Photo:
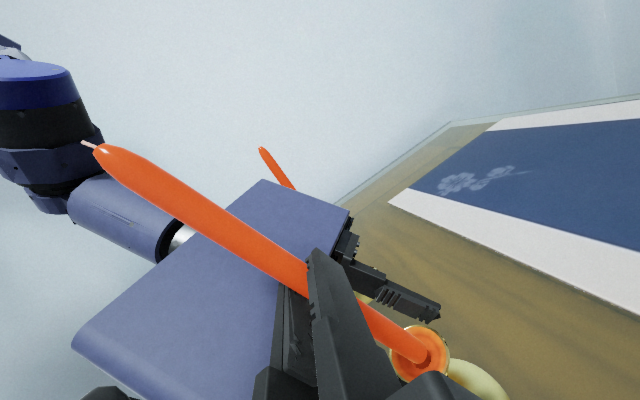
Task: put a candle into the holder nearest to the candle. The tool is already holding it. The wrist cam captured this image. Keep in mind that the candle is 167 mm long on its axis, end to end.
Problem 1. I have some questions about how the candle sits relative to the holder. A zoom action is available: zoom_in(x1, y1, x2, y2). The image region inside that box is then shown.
zoom_in(380, 270, 510, 400)
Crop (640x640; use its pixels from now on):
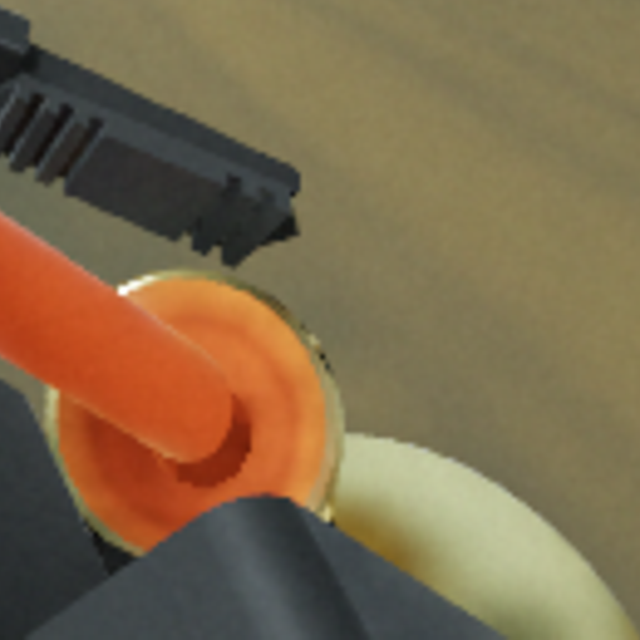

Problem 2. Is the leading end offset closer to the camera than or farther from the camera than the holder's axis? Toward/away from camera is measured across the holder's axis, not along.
Closer

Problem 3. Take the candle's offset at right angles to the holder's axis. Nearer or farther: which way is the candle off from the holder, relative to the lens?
Nearer

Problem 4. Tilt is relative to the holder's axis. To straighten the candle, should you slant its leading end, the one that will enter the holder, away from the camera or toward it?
toward

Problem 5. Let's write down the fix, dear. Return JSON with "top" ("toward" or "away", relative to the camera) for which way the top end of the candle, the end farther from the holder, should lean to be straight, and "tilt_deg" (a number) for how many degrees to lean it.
{"top": "away", "tilt_deg": 4.3}

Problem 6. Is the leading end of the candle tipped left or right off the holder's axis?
Right

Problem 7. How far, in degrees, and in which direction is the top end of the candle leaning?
14.7° to the left
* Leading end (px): (187, 403)
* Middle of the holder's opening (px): (181, 405)
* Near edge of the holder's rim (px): (268, 530)
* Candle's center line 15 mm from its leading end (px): (108, 353)
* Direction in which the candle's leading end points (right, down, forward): [0.71, 0.60, 0.36]
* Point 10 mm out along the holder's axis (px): (146, 355)
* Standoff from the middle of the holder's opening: 10.6 mm
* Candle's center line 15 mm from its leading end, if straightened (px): (129, 320)
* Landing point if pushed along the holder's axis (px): (225, 458)
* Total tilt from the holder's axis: 15.3°
